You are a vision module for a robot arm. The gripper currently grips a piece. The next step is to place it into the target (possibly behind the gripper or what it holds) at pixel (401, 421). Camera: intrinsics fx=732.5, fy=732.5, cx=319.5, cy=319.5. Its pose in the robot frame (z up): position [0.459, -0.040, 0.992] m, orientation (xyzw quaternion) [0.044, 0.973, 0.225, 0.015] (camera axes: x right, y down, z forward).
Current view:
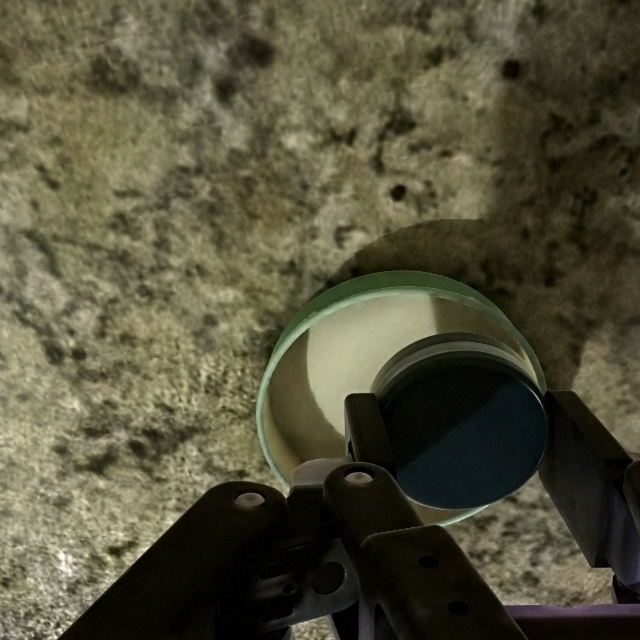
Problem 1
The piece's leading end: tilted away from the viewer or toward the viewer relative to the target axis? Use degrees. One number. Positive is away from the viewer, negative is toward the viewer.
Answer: 1
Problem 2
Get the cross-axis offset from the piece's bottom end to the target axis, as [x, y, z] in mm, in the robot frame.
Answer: [11.4, 8.8, 0.0]
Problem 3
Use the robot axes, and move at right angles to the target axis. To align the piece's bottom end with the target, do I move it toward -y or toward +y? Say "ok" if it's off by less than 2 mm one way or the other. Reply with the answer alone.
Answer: +y
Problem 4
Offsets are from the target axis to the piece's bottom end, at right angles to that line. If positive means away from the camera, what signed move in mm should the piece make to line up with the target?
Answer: +7.0 mm
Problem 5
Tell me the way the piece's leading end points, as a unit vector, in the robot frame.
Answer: [0.00, 0.02, -1.00]
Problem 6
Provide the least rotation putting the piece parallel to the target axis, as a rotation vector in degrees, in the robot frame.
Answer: [-1, 0, 0]
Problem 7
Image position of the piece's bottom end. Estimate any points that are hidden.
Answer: (451, 407)
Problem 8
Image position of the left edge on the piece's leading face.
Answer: (367, 424)
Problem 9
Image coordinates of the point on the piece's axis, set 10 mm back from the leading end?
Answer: (458, 431)
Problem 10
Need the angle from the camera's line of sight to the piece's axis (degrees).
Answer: 33°
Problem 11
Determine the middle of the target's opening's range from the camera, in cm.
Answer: 18.7 cm
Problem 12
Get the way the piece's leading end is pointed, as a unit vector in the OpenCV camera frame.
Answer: [0.01, -0.43, 0.90]
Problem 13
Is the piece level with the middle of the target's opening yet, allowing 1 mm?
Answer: no
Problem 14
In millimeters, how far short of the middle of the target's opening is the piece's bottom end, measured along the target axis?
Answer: 8.6 mm
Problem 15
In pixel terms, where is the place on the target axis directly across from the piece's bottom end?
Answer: (404, 441)
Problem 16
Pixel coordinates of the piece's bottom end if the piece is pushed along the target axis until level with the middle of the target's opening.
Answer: (446, 388)
